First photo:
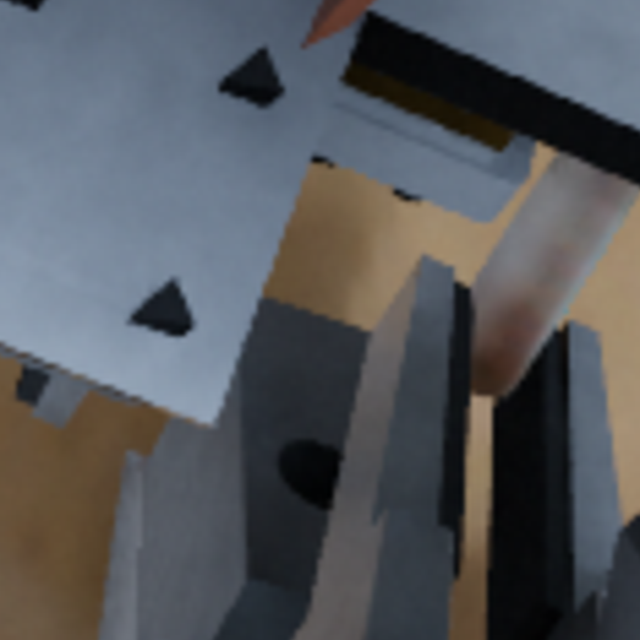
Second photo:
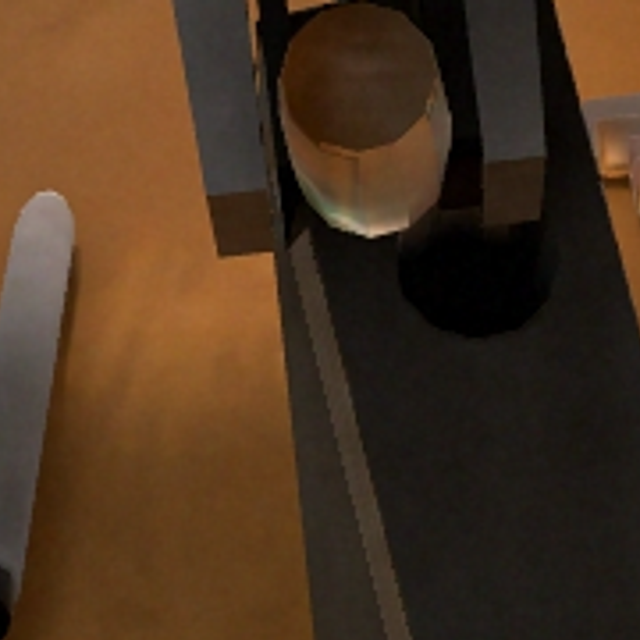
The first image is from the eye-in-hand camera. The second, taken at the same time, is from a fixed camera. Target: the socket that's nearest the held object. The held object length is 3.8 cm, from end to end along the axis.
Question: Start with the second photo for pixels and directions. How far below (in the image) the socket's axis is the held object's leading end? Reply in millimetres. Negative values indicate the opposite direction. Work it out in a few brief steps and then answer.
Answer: Leading end at [372, 164], socket at [477, 255]
Gap along the axis ≈ 22.5 mm
Pushed straight in, it lands at [366, 237]
Its miss has a component of 17.3 px up in the image
Scale that way ≈ 12.81 px/mm
Offset = 17.3 / 12.81 = 1.4 mm
=> -1.4

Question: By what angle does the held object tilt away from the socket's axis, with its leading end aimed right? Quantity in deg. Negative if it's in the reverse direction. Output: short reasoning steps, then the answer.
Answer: Leading end at [372, 164]
30 mm back along its center line: [362, 98]
If it were straight, that would be at [381, 41]
The difference has a component of 18.5 px left
At about 16.47 px/mm, that's 18.5 / 16.47 = 1.1 mm
Its rear end leans asin(1.1 / 30) = 2° that way, so its leading end points right
=> 2

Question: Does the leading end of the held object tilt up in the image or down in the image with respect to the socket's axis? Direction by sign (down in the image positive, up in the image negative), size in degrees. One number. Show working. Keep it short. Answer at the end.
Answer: Leading end at [372, 164]
30 mm back along its center line: [362, 98]
If it were straight, that would be at [381, 41]
The difference has a component of 55.5 px down in the image
At about 16.02 px/mm, that's 55.5 / 16.02 = 3.5 mm
Its rear end leans asin(3.5 / 30) = 7° that way, so its leading end points up in the image
=> -7
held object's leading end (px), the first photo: [468, 376]
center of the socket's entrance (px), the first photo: [324, 476]
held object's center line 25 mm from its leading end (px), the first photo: [581, 199]
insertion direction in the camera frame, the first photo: [-0.47, 0.78, 0.41]
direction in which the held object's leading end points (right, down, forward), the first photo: [-0.51, 0.81, 0.29]
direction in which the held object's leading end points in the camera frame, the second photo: [0.02, 0.01, 1.00]
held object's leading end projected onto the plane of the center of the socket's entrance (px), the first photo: [385, 512]
